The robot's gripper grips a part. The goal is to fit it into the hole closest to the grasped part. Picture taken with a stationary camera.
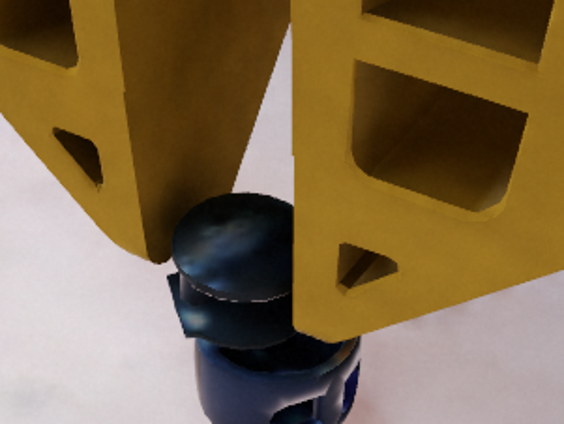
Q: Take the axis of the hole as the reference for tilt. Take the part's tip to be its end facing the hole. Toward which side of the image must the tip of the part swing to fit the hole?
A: Right
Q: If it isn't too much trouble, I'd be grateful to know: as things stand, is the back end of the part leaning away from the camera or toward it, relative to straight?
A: Toward
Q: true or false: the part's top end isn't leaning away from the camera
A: true
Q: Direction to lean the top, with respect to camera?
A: Away from the camera.
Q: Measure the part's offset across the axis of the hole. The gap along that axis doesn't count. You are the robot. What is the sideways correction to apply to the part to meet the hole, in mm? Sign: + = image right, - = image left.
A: +3.3 mm
